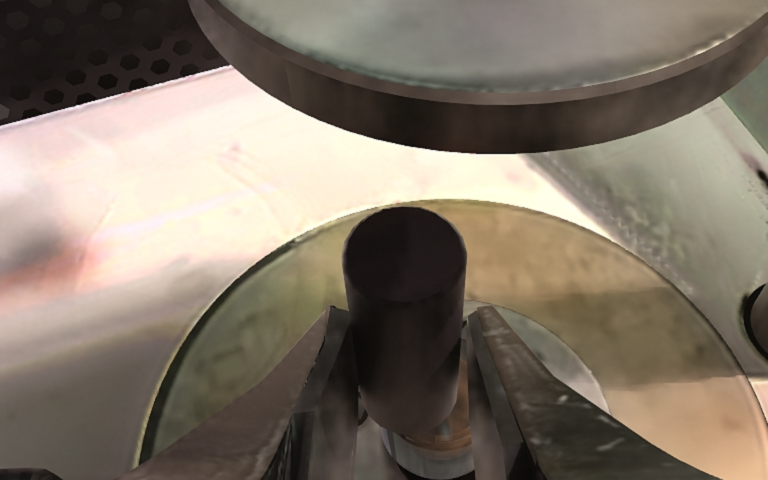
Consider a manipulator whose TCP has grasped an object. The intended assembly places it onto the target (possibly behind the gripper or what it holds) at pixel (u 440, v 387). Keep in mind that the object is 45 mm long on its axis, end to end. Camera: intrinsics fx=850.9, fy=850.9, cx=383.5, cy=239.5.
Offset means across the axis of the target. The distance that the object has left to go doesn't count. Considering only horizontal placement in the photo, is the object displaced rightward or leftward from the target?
It's displaced leftward.

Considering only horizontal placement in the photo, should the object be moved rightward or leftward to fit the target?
It should be moved rightward.

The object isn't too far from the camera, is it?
No, it isn't.

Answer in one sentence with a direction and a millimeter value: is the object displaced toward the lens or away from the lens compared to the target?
It is displaced 3.5 mm toward the lens.
